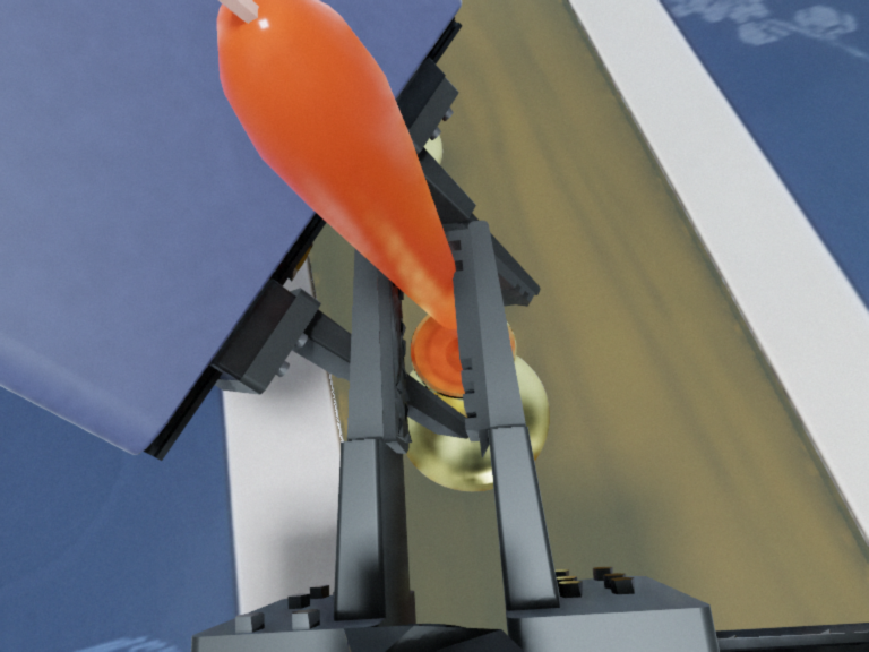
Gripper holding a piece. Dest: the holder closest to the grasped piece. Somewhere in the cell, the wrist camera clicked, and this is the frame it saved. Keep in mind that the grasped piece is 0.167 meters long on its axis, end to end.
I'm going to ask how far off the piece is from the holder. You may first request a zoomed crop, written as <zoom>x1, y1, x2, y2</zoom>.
<zoom>360, 230, 610, 480</zoom>
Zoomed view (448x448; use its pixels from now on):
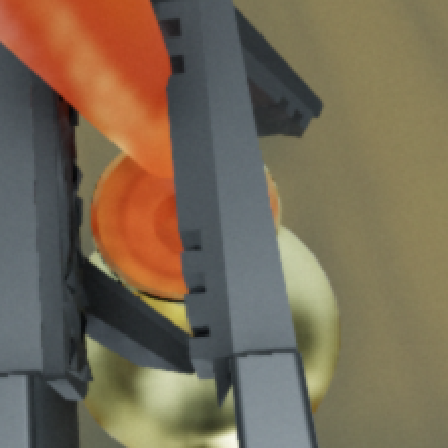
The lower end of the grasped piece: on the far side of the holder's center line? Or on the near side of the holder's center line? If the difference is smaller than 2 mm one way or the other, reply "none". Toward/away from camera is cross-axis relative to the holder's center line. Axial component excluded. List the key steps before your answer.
Leading end at [166, 147], holder at [184, 210]
Gap along the axis ≈ 4.5 mm
Pushed straight in, it lands at [168, 158]
Its miss has a component of 53.4 px to the far side
Scale that way ≈ 4.83 px/mm
Offset = 53.4 / 4.83 = 11.1 mm
Answer: Far side
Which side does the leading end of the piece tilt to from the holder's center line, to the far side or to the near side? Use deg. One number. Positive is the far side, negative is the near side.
+23
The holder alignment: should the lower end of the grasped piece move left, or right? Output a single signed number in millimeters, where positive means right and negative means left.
+1.5
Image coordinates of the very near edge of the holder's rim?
[195, 288]
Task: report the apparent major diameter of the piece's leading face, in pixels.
63 px
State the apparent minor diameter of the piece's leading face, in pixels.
62 px
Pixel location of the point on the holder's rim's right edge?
[267, 197]
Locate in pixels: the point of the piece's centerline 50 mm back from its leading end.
[144, 114]
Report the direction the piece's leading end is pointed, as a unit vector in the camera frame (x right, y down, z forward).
[0.09, 0.06, 0.99]
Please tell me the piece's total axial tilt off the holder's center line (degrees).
23°
